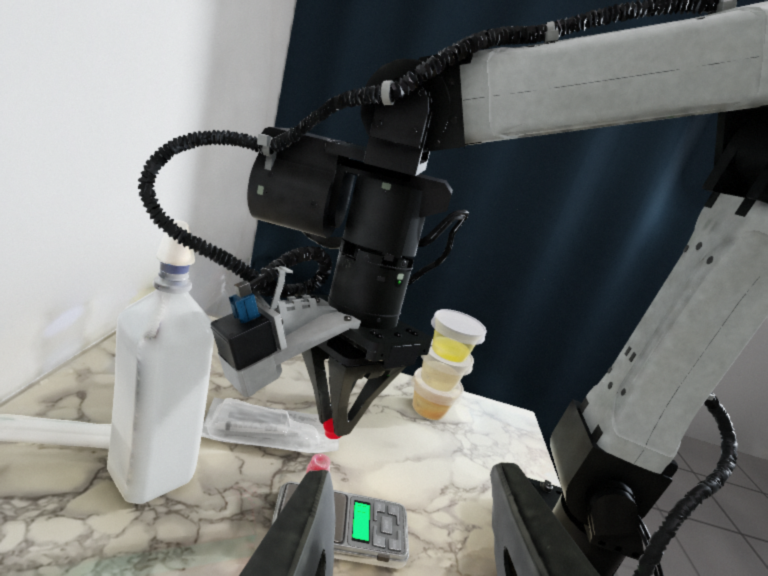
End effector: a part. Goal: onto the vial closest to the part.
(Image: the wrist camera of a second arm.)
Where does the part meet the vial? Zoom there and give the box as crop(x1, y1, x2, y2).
crop(270, 380, 370, 480)
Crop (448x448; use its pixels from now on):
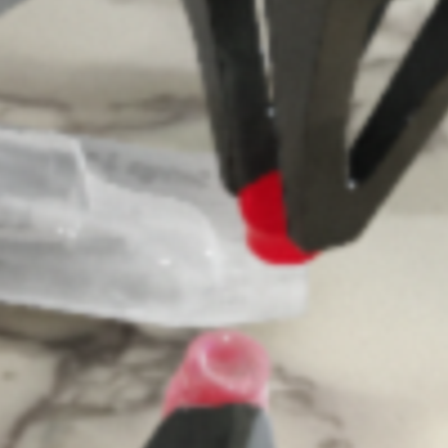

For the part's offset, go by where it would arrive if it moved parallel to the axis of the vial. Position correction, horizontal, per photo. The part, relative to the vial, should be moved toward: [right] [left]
Left

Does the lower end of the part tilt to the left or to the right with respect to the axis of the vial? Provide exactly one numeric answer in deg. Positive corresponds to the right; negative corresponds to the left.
13.0

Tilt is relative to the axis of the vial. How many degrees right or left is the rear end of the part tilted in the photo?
13.0° left.

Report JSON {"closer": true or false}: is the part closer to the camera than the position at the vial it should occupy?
{"closer": false}

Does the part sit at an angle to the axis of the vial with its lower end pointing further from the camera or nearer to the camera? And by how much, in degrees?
further, 3.9 degrees
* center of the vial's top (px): (229, 358)
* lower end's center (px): (288, 236)
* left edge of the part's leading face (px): (245, 232)
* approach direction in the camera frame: [-0.27, 0.90, 0.34]
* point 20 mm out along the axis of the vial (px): (253, 273)
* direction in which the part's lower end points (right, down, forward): [-0.04, 0.92, 0.40]
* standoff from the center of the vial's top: 19 mm
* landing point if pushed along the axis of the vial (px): (265, 317)
